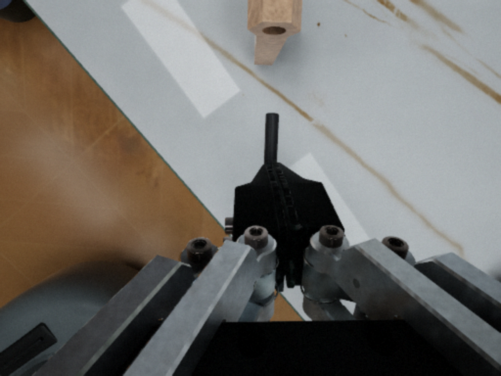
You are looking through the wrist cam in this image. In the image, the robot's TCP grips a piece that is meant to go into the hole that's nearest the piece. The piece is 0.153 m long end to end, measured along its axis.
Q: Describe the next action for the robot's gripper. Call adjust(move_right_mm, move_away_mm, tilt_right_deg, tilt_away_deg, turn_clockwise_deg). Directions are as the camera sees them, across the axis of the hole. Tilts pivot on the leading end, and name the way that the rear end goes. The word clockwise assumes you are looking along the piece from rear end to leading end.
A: adjust(-0.5, -2.4, 0, -1, 0)

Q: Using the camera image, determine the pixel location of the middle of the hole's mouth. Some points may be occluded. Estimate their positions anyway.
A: (274, 30)

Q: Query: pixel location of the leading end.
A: (272, 113)

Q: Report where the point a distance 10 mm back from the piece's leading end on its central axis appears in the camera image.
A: (271, 136)

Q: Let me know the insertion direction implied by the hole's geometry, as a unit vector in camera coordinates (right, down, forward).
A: [0.03, -0.98, -0.17]

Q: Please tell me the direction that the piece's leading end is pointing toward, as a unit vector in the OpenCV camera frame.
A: [0.03, -0.98, -0.19]

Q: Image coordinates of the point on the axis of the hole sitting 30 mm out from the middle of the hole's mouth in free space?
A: (271, 108)

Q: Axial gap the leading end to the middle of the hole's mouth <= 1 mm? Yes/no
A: No

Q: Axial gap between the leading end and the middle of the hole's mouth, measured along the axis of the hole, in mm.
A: 31.8 mm

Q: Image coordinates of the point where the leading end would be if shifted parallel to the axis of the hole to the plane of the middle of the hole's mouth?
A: (275, 32)

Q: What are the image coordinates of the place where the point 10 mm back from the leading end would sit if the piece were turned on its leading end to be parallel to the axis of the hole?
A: (271, 137)
